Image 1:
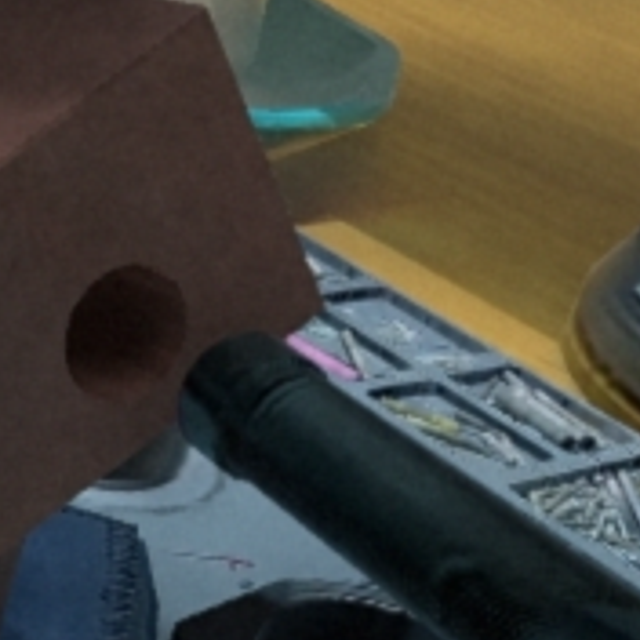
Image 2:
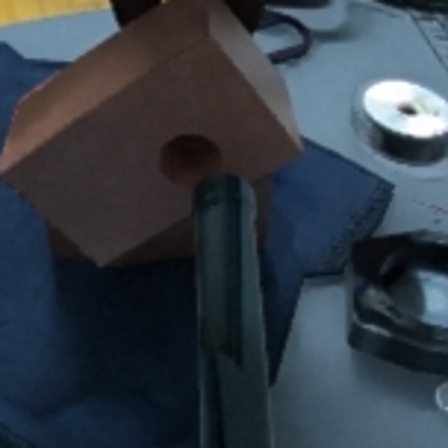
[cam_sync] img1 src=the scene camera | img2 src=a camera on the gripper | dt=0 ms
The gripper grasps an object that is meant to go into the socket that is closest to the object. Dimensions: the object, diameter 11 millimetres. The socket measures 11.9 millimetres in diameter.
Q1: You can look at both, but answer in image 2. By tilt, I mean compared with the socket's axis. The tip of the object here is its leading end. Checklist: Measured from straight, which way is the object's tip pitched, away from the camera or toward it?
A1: The tip is pitched 8° toward the camera.
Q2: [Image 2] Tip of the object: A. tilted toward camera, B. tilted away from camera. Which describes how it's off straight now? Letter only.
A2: A
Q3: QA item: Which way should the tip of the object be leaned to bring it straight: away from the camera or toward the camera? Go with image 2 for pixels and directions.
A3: The tip should be leaned 8° away from the camera.
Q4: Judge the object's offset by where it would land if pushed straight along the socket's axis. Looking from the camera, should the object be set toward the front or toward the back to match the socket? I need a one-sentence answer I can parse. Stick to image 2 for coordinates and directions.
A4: It should be set toward the front.
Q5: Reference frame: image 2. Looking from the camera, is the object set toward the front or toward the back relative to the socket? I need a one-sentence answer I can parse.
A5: It is set toward the back.
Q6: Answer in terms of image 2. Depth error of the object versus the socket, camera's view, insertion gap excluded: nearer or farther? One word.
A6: farther
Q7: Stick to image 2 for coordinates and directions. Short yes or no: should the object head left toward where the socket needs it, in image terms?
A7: Yes
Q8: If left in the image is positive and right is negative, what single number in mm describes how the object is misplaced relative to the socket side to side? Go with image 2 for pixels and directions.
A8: -5 mm
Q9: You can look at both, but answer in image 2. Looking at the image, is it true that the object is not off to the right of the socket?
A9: No
